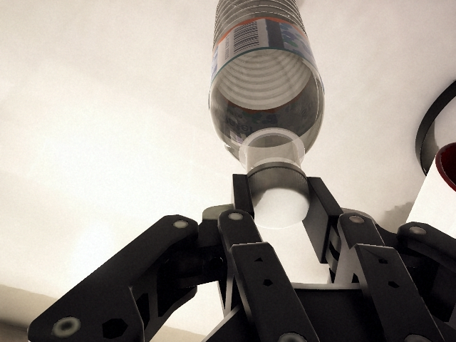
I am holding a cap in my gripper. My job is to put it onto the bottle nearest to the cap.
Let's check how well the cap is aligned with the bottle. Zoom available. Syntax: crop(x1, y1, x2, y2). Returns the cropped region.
crop(200, 90, 340, 230)
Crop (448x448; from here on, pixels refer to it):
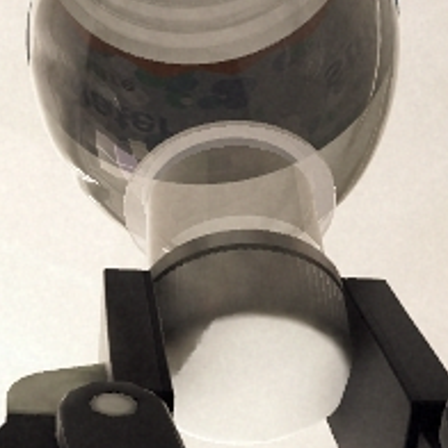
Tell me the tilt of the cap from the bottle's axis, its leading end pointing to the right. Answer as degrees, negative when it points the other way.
0
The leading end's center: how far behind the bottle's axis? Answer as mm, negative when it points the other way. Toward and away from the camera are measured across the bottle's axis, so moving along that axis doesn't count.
4.9
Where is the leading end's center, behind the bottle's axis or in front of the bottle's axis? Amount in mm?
4.9 mm behind
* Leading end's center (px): (239, 305)
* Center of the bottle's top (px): (229, 211)
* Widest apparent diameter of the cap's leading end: 210 px
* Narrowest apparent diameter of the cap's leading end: 144 px
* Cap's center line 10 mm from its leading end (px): (244, 356)
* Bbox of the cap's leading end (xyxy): [134, 228, 344, 373]
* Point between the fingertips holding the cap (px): (236, 335)
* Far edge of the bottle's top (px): (237, 285)
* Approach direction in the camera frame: [0.01, -0.70, 0.72]
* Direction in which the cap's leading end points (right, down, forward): [0.02, -0.69, 0.72]
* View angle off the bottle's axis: 42°
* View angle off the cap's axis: 46°
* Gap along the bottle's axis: 15.0 mm
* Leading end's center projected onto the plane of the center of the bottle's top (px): (231, 235)
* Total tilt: 0°
